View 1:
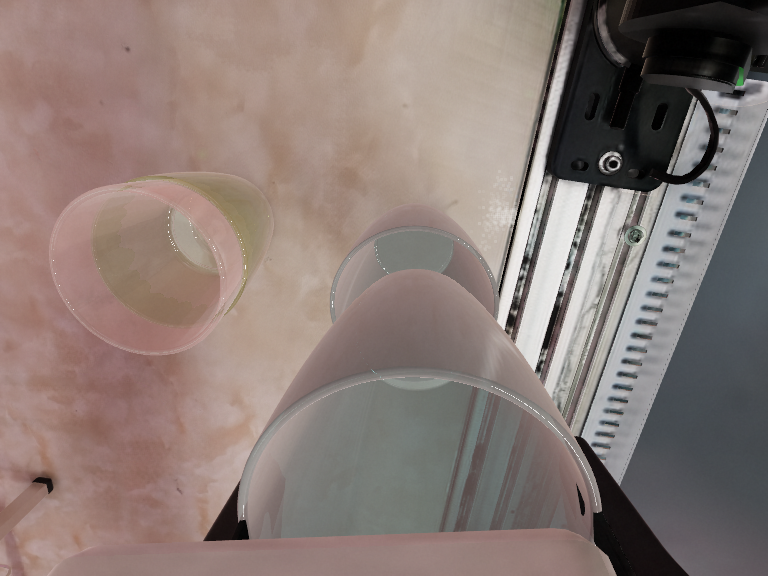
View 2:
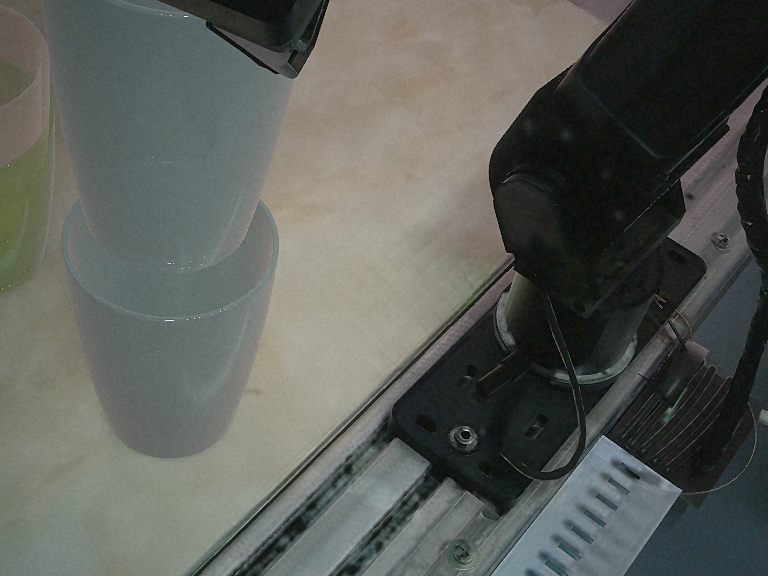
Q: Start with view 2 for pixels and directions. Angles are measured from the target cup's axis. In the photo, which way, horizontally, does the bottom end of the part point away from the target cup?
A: Left

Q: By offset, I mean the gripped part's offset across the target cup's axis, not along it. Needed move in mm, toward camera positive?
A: -3.8 mm

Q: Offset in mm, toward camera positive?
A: 3.8 mm

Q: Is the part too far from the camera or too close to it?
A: Too close to the camera, by 3.8 mm.

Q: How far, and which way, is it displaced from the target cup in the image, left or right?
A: 1.4 mm left

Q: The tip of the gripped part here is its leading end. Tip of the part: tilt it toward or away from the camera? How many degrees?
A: Away, 2°

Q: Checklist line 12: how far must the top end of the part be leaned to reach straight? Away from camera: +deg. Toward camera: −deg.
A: -2°
